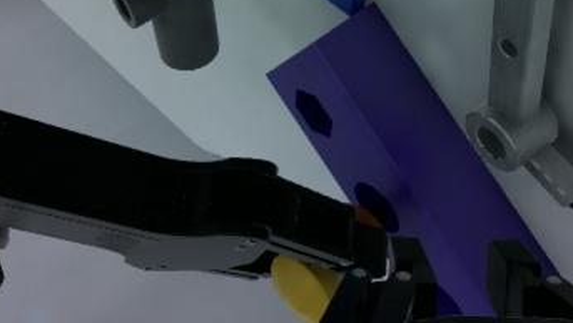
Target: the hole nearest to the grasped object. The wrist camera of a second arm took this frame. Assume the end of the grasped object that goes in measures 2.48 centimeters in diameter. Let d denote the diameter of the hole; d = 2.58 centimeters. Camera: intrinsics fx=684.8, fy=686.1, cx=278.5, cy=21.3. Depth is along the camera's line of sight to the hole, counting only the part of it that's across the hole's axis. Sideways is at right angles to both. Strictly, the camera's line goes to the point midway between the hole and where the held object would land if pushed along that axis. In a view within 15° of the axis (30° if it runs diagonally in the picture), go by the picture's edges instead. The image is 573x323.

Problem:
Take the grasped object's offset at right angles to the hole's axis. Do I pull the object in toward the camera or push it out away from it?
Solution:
Push it out away from the camera, 8.8 mm.

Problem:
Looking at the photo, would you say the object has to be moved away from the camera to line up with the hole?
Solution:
Yes

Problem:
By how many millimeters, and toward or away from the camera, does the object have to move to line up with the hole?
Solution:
8.8 mm away from the camera.

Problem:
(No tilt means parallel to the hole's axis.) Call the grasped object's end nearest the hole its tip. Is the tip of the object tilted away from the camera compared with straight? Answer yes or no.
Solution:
yes

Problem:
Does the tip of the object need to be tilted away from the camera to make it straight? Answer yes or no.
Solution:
no

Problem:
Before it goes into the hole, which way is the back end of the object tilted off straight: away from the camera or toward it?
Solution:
The back end is tilted 13° toward the camera.
